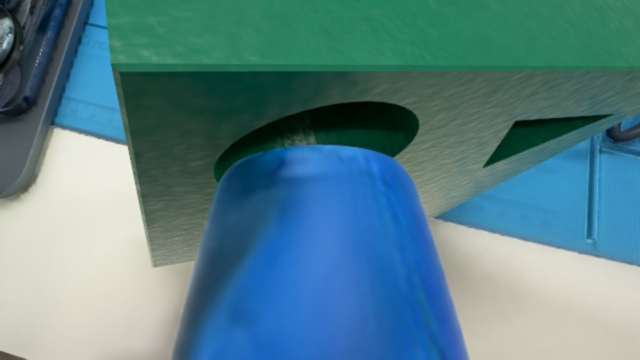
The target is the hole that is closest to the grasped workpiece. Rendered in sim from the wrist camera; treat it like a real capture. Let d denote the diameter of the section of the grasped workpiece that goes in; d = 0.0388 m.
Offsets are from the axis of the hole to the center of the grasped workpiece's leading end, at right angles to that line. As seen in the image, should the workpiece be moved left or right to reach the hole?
Right

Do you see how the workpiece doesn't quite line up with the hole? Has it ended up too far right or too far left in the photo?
It's ended up too far left.

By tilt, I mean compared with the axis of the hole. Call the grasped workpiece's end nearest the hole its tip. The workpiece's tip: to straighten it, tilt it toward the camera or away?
Toward, by 2°.

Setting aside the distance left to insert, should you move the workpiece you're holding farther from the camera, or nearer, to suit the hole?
Farther

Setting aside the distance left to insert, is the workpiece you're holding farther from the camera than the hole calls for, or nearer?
Nearer

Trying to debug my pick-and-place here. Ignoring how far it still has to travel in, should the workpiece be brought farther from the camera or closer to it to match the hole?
Farther

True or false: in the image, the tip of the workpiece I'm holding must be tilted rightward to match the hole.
False
